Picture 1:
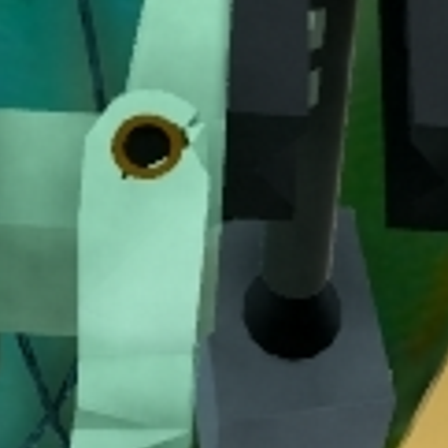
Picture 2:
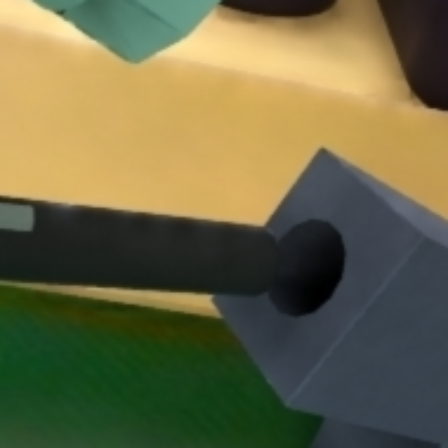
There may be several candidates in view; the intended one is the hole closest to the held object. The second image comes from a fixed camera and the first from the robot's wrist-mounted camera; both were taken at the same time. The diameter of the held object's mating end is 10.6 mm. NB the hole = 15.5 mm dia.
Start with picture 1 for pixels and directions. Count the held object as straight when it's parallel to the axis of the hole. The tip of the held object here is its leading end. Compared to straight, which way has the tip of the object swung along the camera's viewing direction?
Toward the camera
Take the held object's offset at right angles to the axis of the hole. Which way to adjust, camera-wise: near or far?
Near.
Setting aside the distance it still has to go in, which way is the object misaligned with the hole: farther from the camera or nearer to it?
Farther
